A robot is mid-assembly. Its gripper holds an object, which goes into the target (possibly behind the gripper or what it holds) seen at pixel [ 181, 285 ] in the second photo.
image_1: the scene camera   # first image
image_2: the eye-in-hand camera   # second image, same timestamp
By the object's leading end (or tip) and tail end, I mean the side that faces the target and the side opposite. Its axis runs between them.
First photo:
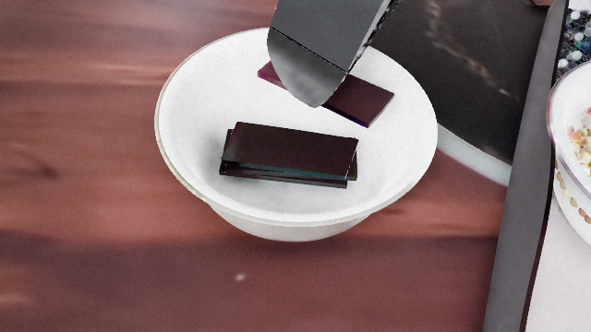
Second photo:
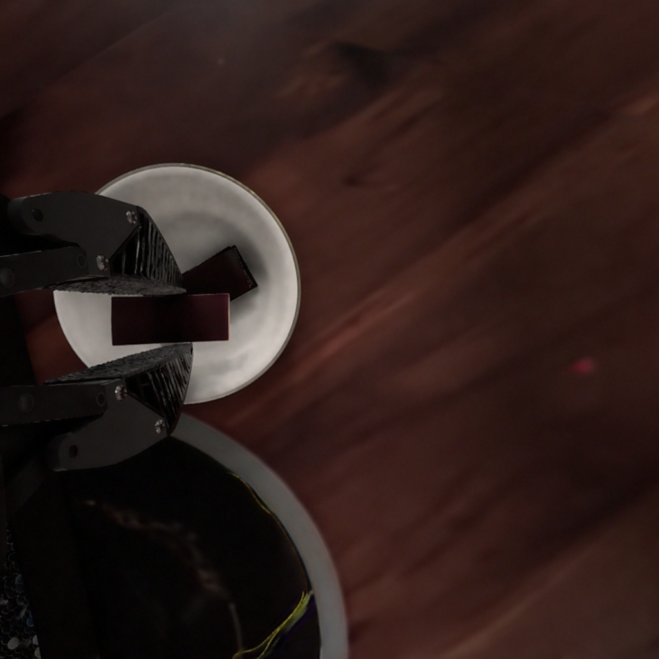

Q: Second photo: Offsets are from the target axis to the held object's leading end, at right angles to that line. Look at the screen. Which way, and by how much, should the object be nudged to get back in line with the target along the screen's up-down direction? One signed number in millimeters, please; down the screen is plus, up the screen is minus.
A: -15.4 mm
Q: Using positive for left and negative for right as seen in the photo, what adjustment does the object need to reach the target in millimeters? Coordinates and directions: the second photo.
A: -3.5 mm
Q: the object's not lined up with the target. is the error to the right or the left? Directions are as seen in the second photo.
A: to the left
